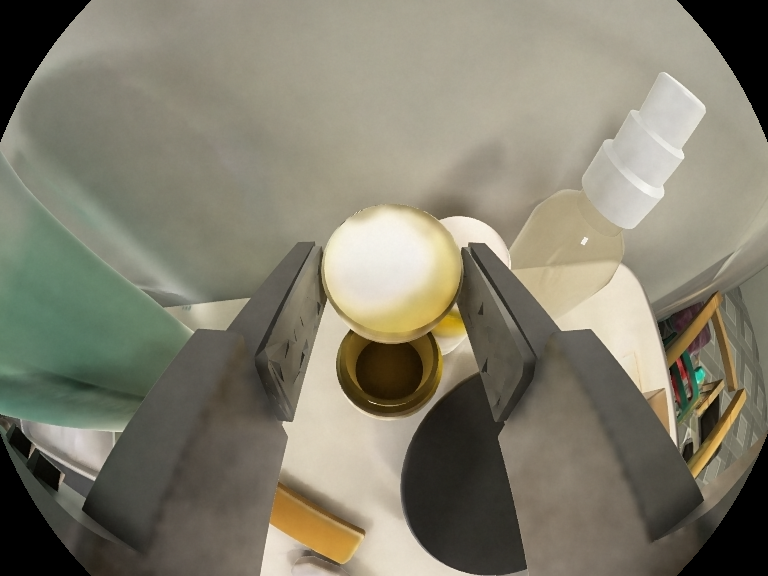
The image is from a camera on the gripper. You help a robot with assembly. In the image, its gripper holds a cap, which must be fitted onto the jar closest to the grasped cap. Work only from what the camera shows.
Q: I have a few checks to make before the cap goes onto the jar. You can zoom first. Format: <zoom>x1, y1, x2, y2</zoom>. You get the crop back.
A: <zoom>240, 170, 530, 460</zoom>
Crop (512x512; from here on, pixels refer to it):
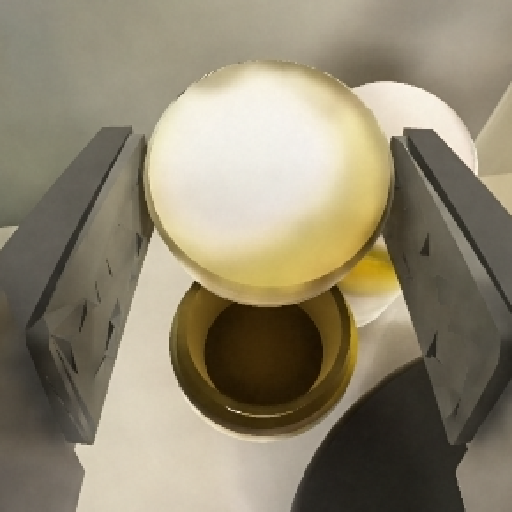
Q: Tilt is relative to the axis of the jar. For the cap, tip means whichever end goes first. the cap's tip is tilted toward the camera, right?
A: no
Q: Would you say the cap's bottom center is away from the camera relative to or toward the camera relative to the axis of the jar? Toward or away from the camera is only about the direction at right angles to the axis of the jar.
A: Away
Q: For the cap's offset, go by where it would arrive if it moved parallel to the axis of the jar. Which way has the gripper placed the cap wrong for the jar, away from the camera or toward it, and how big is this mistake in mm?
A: Away from the camera, 17.5 mm.
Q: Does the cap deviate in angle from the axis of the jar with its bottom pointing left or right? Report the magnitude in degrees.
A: Left, 1°
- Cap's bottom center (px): [267, 198]
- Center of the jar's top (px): [264, 328]
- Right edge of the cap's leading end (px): [373, 201]
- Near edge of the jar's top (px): [261, 416]
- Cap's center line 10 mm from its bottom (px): [269, 176]
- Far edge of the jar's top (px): [265, 246]
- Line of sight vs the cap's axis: 17°
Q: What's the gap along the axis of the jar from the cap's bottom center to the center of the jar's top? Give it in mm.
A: Hard to tell when looking along the axis: about 0 to 11 mm. A side view would settle it.
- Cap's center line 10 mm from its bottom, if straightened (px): [268, 163]
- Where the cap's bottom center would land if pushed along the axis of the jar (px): [266, 221]
